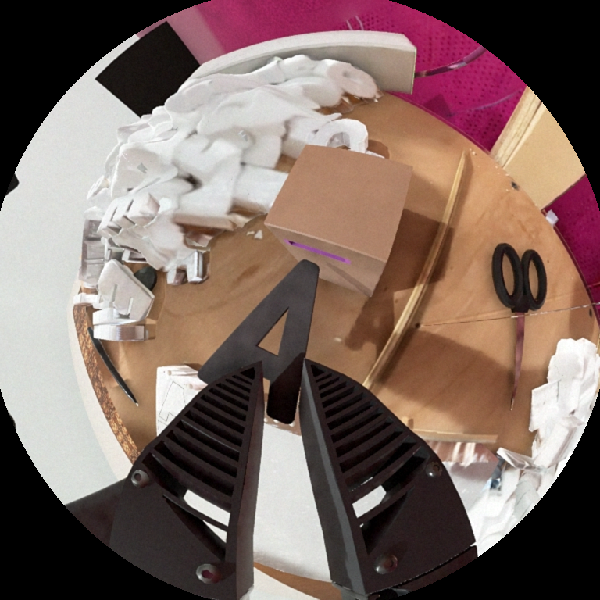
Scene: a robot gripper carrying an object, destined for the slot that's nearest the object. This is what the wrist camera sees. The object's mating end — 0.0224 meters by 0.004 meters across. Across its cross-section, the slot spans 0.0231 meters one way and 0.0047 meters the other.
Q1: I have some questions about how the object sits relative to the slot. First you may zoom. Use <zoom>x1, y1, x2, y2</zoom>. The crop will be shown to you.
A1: <zoom>230, 200, 410, 380</zoom>
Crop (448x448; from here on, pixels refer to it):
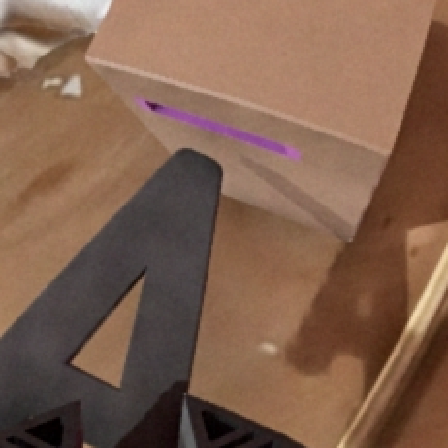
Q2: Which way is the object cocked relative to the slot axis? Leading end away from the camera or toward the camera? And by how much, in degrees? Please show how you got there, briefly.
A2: If it were straight, the object would be seen about 79° from end-on
It's seen about 65° from end-on
Its tail end leans 79 - 65 = 14° toward the camera, so its leading end points away from the camera
=> Away, 14°
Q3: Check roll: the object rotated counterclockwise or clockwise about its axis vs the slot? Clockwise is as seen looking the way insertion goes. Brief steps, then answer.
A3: Across its leading end, its midline runs from [179, 147] to [225, 169]
Matched to the slot, that would run from [179, 150] to [225, 166]
So it's rolled about 15° clockwise
=> Clockwise
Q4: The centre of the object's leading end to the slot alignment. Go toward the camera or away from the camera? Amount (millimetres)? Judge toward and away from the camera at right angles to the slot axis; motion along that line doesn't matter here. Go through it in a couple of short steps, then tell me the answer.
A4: Leading end at [202, 158], slot at [214, 126]
Gap along the axis ≈ 4.3 mm
Pushed straight in, it lands at [212, 134]
Its miss has a component of 7.5 px away from the camera
Scale that way ≈ 1.59 px/mm
Offset = 7.5 / 1.59 = 4.7 mm
=> Toward, 4.7 mm
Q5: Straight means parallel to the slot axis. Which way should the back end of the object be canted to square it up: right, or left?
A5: It should be canted right.
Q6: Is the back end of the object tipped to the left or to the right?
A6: left
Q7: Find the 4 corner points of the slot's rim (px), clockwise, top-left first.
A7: [143, 100], [285, 146], [287, 155], [152, 111]
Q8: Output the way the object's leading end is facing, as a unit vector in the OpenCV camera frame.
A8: [0.43, -0.87, 0.26]
